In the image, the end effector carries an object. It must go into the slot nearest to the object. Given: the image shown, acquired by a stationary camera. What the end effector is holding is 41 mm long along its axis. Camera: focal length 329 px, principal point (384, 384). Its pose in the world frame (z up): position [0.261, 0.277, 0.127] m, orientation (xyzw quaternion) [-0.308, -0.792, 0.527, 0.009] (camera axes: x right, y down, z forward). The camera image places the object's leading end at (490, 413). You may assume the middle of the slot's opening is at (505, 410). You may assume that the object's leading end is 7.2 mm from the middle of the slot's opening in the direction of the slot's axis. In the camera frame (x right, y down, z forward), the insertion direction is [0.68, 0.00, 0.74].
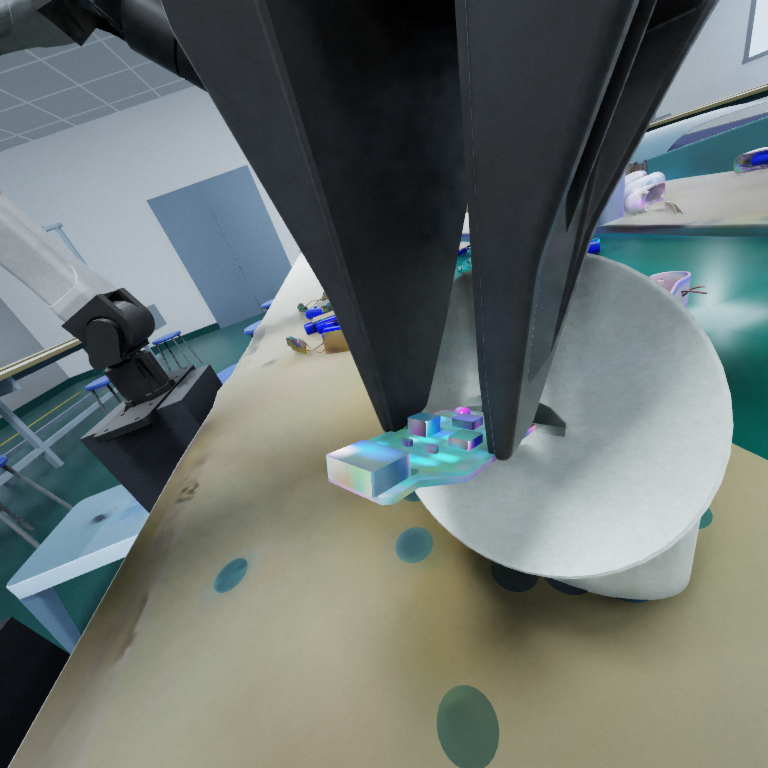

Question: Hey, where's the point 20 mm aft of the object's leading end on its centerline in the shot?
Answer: (439, 440)
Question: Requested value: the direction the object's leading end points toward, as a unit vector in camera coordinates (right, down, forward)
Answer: [0.67, -0.16, 0.72]
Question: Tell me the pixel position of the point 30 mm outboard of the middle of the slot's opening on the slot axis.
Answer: (431, 421)
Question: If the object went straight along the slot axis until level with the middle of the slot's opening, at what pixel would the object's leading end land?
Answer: (503, 411)
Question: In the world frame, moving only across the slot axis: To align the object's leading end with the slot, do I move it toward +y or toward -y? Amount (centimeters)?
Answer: 0.03 cm +y
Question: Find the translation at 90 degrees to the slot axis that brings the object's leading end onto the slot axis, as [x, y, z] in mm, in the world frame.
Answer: [-0.2, 0.3, 0.2]
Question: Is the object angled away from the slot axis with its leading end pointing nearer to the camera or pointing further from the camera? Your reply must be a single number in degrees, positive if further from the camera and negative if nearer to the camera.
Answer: -2.2
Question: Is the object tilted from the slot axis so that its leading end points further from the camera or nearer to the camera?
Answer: Nearer
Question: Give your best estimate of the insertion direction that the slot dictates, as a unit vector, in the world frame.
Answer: [-0.80, -0.27, -0.54]
